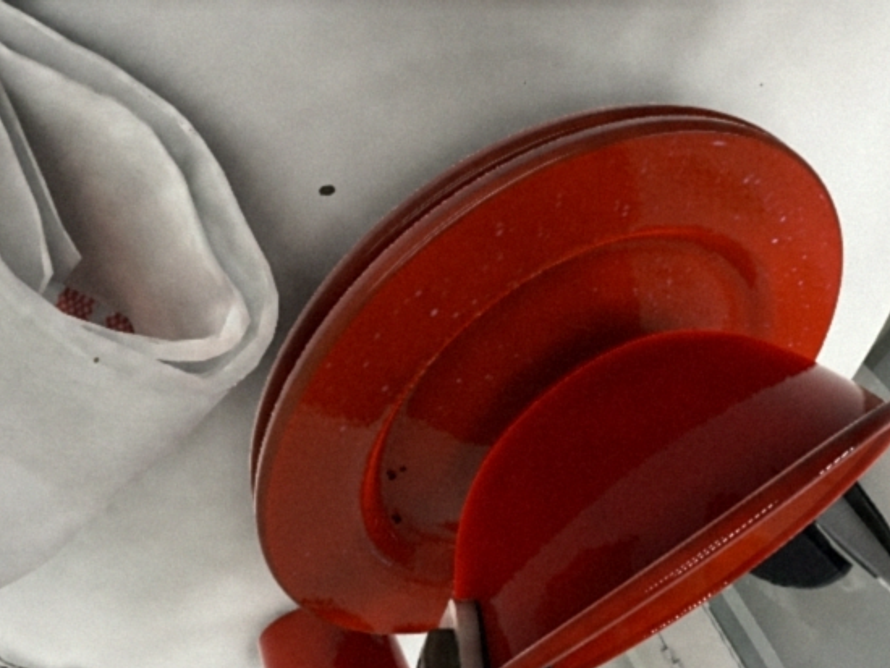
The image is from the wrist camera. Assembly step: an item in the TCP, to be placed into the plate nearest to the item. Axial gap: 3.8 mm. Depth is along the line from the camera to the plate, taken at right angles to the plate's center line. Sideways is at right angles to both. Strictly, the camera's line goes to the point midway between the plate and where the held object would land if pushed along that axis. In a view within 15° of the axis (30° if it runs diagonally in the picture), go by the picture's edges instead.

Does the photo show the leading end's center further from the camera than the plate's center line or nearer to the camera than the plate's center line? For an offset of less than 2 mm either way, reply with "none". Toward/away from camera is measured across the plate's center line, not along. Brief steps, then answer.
Leading end at [599, 438], plate at [624, 447]
Gap along the axis ≈ 3.8 mm
Pushed straight in, it lands at [594, 430]
Its miss has a component of 31.6 px nearer to the camera
Scale that way ≈ 1.23 px/mm
Offset = 31.6 / 1.23 = 25.7 mm
So: nearer

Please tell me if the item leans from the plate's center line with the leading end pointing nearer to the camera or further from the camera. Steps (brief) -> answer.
If it were straight, the item would be seen about 63° from end-on
It's seen about 66° from end-on
Its tail end leans 66 - 63 = 3° further from the camera, so its leading end points nearer to the camera
So: nearer

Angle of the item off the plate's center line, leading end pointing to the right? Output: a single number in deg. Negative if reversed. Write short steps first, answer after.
Leading end at [599, 438]
50 mm back along its center line: [684, 560]
If it were straight, that would be at [683, 559]
The difference has a component of 0.1 px to the right
At about 3.27 px/mm, that's 0.1 / 3.27 = 0.0 mm
Its tail end leans asin(0.0 / 50) = 0° that way
So: 0

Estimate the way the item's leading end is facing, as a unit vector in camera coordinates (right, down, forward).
[-0.43, -0.76, 0.48]

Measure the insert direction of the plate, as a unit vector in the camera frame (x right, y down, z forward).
[-0.40, -0.74, 0.54]

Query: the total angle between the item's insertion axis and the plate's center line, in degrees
4
